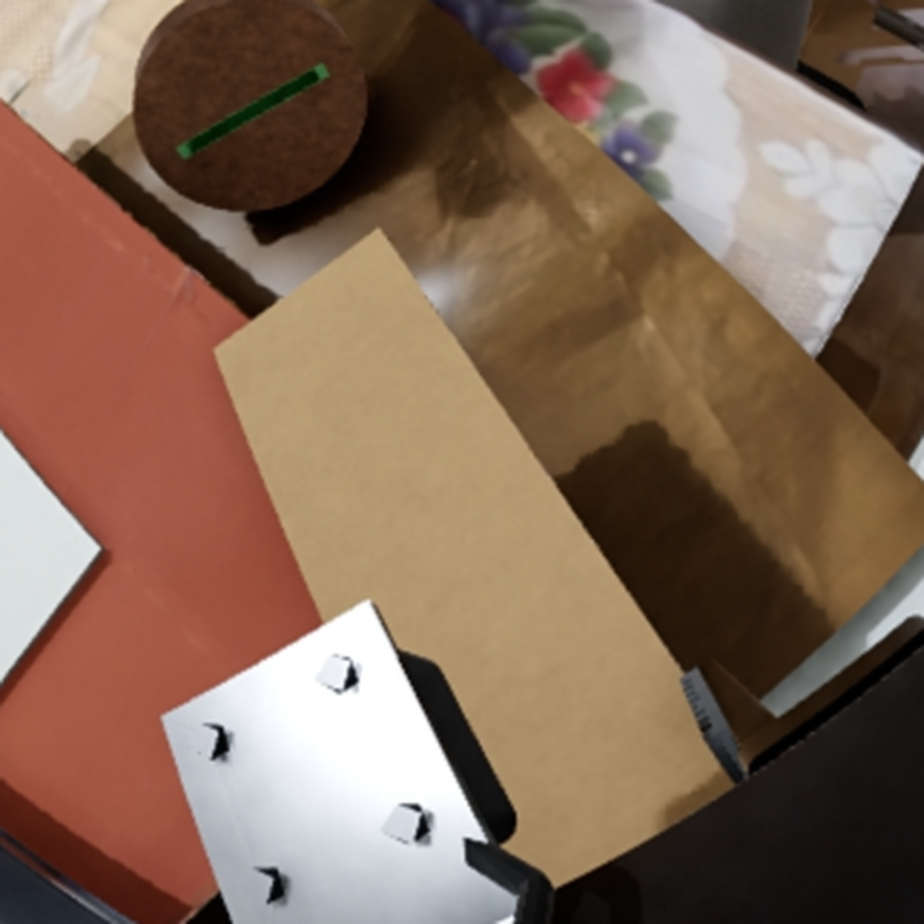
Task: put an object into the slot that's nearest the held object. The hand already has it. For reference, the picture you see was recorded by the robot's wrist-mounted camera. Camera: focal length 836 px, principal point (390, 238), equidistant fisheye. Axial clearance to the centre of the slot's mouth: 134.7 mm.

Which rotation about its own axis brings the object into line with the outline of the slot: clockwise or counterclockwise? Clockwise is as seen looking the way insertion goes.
Clockwise
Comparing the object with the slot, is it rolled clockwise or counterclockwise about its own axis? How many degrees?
5° counterclockwise
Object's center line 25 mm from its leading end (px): (326, 349)
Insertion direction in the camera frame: [-0.25, -0.56, 0.79]
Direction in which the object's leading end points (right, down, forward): [-0.40, -0.58, 0.71]
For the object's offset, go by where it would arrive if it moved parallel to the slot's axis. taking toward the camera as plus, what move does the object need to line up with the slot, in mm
-5.7 mm
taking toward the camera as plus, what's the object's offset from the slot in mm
+5.7 mm
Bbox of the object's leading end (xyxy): [212, 226, 383, 354]
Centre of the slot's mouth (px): (251, 111)
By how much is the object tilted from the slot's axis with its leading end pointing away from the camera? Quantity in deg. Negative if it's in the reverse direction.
-5
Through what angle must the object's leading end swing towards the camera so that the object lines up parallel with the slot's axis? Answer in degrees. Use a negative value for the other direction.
-5
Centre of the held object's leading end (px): (296, 292)
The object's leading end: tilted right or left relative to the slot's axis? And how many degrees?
8° left
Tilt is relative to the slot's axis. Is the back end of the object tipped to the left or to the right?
right
